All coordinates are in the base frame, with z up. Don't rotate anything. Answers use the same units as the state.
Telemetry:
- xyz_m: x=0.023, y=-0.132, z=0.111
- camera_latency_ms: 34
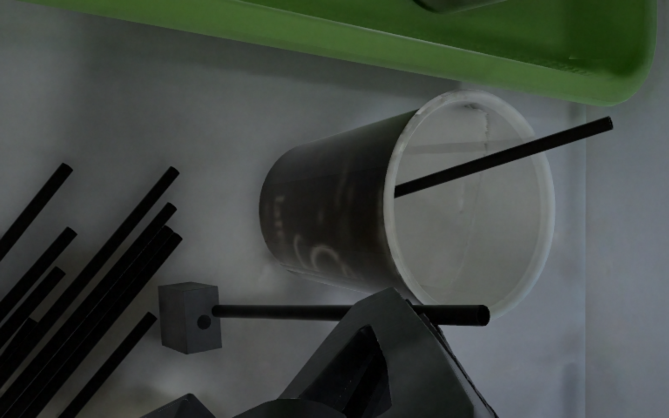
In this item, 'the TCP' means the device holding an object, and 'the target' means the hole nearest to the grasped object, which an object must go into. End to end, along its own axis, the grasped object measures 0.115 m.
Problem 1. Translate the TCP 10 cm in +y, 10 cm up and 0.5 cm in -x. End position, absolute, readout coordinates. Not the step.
x=0.018, y=-0.032, z=0.211
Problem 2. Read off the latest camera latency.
34 ms
